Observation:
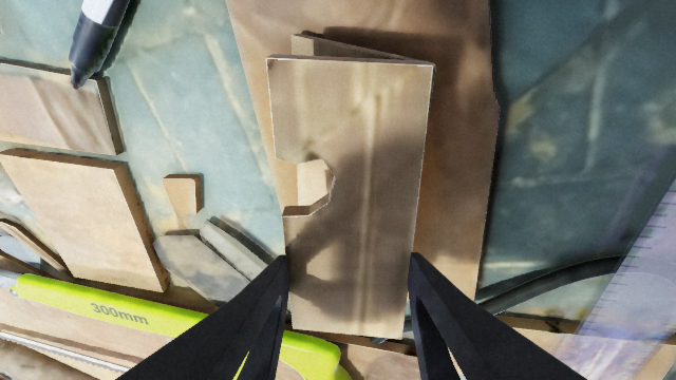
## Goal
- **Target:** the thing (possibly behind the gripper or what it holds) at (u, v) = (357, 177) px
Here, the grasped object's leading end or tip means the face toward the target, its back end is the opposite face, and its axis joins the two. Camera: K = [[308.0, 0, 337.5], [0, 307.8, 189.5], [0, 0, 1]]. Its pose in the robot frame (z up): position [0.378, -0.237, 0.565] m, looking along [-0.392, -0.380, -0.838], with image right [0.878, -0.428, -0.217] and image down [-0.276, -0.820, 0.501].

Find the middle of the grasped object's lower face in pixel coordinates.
(348, 217)
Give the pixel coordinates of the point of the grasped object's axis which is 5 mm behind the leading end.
(348, 224)
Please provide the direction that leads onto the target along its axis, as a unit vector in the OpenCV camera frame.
[0.22, -0.50, 0.84]
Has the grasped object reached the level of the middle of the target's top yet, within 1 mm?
no
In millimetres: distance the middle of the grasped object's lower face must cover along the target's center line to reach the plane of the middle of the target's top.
20 mm
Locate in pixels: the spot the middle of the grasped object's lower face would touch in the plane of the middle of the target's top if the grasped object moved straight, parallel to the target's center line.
(357, 189)
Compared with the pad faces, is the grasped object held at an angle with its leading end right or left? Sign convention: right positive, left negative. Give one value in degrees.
0
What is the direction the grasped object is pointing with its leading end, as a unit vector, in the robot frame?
[-0.20, -0.01, -0.98]
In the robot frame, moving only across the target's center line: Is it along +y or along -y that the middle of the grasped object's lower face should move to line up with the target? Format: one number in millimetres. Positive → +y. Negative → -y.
+5
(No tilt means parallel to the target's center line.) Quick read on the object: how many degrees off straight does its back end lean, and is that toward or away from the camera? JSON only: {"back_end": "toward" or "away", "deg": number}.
{"back_end": "toward", "deg": 8}
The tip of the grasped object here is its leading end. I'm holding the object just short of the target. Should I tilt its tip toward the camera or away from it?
Toward the camera.
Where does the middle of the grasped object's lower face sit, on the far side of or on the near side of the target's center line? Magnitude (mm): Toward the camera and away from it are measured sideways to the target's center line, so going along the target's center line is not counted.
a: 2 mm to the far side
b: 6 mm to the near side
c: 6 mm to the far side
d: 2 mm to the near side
c
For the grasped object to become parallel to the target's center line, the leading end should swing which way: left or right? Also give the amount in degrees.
9 deg right
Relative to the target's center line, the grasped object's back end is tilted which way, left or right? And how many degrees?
9 deg right
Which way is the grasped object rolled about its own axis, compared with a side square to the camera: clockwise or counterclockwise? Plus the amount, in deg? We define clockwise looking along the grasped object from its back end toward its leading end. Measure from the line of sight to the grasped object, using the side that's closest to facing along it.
0 deg
